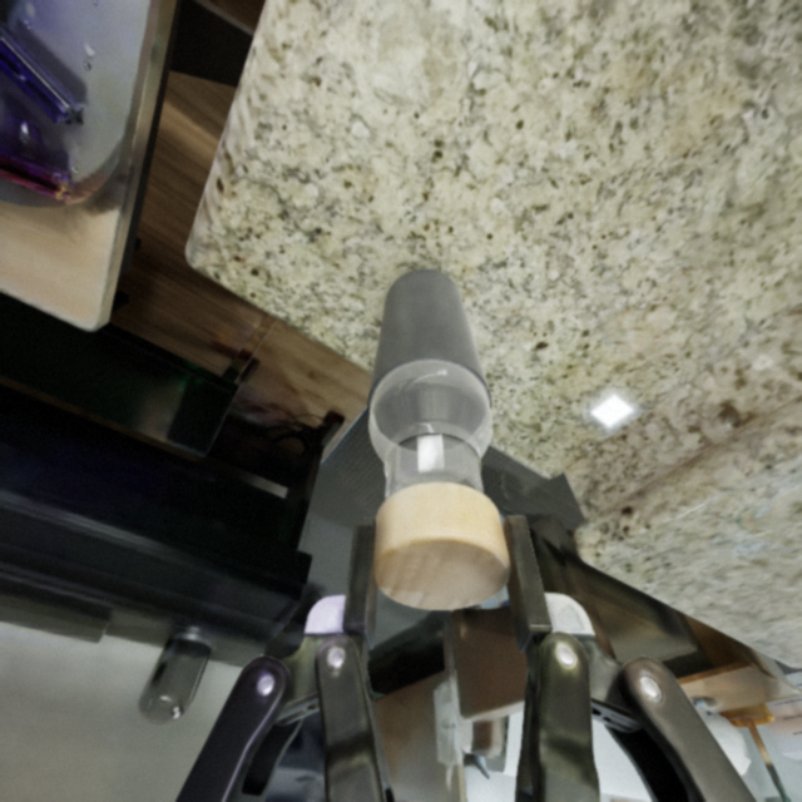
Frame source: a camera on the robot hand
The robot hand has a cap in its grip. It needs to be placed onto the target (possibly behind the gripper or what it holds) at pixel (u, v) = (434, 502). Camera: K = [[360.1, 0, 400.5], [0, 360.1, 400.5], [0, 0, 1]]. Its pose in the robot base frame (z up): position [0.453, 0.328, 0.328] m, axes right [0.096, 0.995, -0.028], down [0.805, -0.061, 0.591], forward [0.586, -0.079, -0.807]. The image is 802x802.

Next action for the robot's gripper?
Move the cap 0.0026 m away from the camera. Then slide it straight on.

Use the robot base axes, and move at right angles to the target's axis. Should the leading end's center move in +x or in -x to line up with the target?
+x

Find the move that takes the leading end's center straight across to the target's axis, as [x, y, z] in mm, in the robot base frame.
[2.6, -0.5, 0.0]

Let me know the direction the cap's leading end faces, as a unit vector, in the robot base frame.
[0.01, -0.01, -1.00]

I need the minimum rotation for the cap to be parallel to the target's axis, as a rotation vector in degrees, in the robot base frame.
[0, 1, 0]

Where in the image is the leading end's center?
(436, 522)

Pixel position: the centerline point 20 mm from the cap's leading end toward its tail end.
(440, 570)

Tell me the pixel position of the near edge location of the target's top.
(432, 467)

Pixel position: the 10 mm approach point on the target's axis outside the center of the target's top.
(435, 522)

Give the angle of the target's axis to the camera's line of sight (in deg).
52°

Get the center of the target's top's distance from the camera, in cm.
16.3 cm

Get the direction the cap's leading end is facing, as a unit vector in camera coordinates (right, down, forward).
[0.02, -0.58, 0.81]

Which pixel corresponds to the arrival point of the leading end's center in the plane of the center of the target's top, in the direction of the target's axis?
(435, 498)

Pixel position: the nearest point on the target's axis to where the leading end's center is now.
(435, 526)
